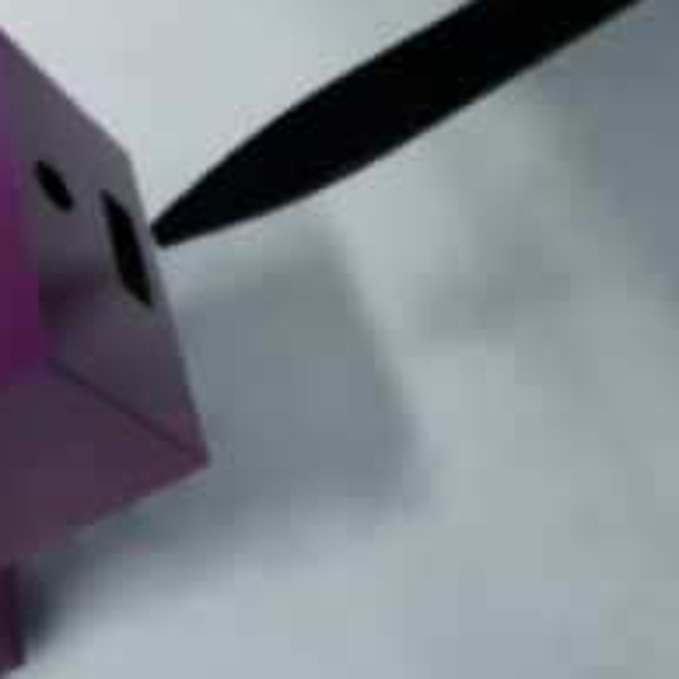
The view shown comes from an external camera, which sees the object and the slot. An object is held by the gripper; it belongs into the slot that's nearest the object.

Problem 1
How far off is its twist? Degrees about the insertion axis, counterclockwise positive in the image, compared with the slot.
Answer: +8
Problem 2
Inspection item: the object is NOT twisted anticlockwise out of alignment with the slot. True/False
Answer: False
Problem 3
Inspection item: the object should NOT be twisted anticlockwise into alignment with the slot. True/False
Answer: True
